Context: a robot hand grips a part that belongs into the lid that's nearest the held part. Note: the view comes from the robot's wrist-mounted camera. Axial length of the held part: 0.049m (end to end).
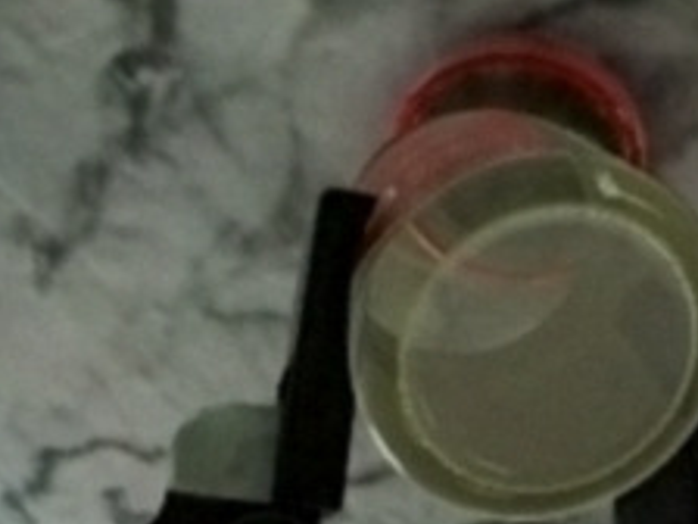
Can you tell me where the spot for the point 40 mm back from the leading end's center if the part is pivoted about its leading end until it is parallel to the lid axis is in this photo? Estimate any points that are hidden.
(415, 397)
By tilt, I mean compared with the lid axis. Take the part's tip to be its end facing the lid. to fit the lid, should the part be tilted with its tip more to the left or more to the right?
right
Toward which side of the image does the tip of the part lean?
Left
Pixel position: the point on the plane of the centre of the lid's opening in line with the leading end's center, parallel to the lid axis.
(481, 196)
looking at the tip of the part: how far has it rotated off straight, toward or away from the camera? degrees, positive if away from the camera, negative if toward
+18°
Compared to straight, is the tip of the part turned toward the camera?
No
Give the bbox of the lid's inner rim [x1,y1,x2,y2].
[398, 63, 633, 279]
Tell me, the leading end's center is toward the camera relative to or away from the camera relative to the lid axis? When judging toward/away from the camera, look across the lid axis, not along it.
away
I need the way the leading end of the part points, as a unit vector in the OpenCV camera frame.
[-0.27, -0.33, 0.90]
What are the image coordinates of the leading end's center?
(468, 236)
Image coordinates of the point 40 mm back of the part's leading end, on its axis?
(535, 333)
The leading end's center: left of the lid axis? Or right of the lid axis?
left
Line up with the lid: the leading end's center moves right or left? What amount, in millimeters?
right, 4.2 mm
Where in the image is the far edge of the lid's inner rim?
(482, 273)
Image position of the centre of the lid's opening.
(513, 177)
